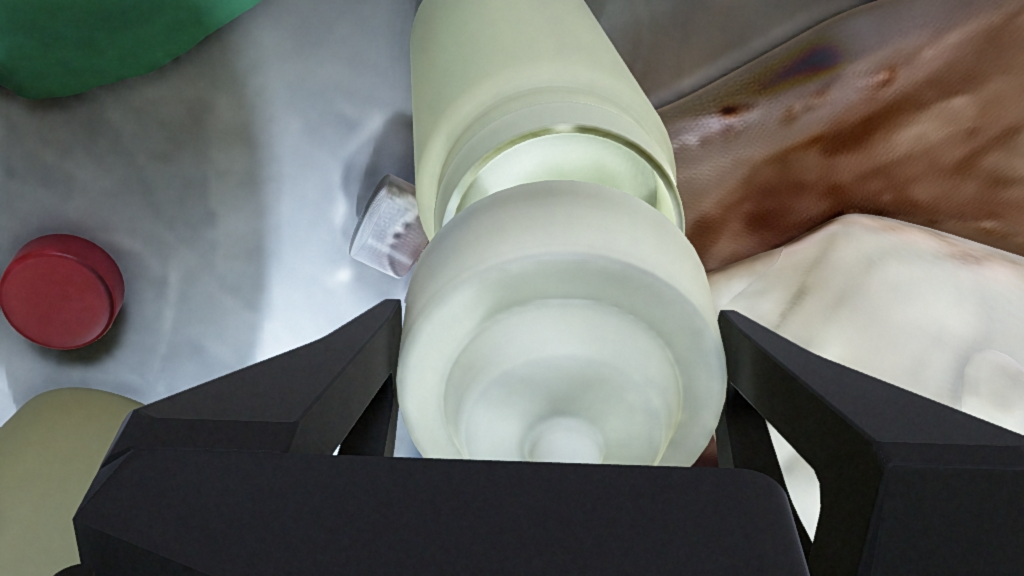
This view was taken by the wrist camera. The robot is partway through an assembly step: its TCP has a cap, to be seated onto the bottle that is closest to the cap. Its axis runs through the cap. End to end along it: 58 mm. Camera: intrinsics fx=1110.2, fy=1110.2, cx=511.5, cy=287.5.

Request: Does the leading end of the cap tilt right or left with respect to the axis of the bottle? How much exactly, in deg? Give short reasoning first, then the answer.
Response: Leading end at [558, 317]
30 mm back along its center line: [562, 420]
If it were straight, that would be at [583, 411]
The difference has a component of 22.2 px left
At about 6.48 px/mm, that's 22.2 / 6.48 = 3.4 mm
Its tail end leans asin(3.4 / 30) = 7° that way, so its leading end points right
Final answer: 7 degrees right

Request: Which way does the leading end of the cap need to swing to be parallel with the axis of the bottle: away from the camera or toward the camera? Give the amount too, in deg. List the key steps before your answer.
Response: Leading end at [558, 317]
30 mm back along its center line: [562, 420]
If it were straight, that would be at [583, 411]
The difference has a component of 3.6 px away from the camera
At about 5.35 px/mm, that's 3.6 / 5.35 = 0.7 mm
Its tail end leans asin(0.7 / 30) = 1° that way, so its leading end points toward the camera
Final answer: 1 degree away
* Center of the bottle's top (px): [563, 242]
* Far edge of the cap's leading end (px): [593, 434]
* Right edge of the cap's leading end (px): [708, 283]
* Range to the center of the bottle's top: 22.3 cm
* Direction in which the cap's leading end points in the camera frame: [0.01, -0.51, 0.86]
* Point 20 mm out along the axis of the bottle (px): [578, 288]
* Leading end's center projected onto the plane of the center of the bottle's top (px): [539, 248]
